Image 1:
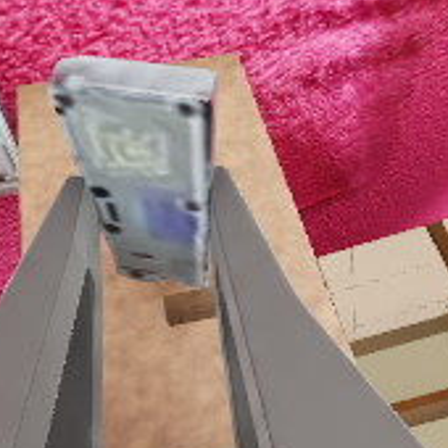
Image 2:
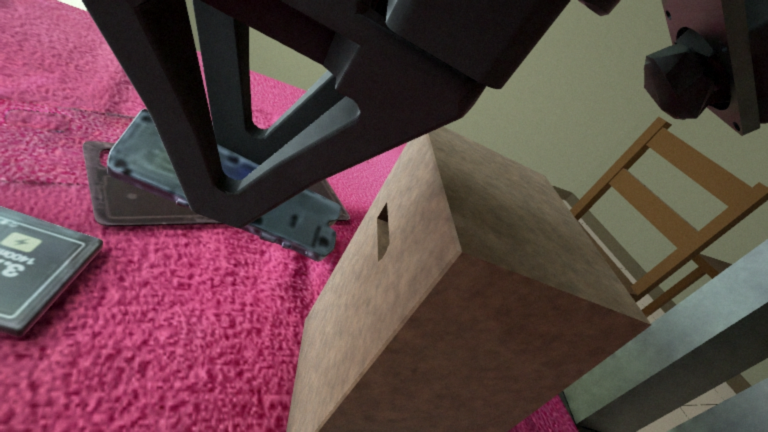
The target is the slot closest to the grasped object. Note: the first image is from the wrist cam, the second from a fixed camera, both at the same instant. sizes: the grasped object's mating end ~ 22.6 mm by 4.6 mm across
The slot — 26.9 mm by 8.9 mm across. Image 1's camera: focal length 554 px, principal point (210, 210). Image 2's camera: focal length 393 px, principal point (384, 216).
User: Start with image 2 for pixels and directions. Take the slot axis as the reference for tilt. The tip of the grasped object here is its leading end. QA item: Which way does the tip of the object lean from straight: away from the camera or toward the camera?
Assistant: The tip leans 4° away from the camera.
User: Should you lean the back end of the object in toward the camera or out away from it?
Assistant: away
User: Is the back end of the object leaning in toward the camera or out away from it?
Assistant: toward
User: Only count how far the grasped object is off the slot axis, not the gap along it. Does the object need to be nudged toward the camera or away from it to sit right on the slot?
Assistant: Away from it
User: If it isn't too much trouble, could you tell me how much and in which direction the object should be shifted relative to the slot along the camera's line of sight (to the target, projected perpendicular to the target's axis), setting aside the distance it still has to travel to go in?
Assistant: 8.6 mm away from the camera
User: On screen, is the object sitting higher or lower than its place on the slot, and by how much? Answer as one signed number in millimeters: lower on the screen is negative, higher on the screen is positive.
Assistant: -6.9 mm
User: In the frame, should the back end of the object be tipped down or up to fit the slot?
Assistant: down
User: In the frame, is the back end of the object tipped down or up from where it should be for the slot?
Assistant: up
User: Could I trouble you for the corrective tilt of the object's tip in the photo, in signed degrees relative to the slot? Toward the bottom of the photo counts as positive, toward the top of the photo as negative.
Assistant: -4°
